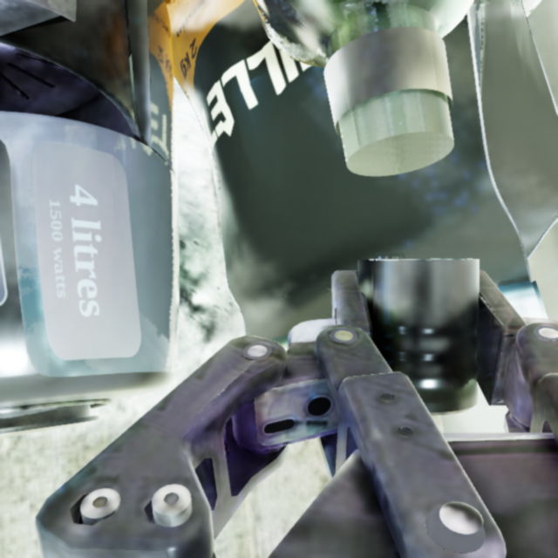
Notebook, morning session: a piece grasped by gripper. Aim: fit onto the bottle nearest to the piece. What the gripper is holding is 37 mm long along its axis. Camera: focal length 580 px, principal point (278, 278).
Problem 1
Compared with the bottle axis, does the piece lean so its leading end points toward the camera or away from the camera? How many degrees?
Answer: Toward, 11 deg

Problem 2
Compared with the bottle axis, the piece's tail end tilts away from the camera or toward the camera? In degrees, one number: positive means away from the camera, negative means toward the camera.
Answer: 11

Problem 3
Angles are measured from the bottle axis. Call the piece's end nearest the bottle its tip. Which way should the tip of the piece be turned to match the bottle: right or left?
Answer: Left

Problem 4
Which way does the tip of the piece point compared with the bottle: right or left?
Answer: Right

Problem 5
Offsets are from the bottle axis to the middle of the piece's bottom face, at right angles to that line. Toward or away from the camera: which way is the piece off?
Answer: Away from the camera

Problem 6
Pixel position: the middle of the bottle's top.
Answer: (399, 156)

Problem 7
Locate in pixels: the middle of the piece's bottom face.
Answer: (417, 259)

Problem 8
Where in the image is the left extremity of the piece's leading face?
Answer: (358, 259)

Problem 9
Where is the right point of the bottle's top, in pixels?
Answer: (455, 144)

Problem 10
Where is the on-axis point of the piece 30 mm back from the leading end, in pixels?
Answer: (416, 372)

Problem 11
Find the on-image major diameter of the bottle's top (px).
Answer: 110 px

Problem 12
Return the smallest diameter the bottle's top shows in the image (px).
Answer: 38 px

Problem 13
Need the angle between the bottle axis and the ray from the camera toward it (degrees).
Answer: 69 deg

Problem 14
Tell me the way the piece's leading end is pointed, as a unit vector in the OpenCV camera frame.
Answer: [-0.01, -1.00, -0.04]

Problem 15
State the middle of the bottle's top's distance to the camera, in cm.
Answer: 15.6 cm

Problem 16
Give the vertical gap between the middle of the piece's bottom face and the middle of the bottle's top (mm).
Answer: 26 mm

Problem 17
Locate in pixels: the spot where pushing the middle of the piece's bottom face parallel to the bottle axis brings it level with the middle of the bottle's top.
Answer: (401, 166)

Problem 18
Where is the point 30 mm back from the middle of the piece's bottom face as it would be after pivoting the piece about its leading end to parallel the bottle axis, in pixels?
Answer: (436, 374)

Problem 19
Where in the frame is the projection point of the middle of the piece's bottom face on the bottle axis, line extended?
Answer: (416, 253)
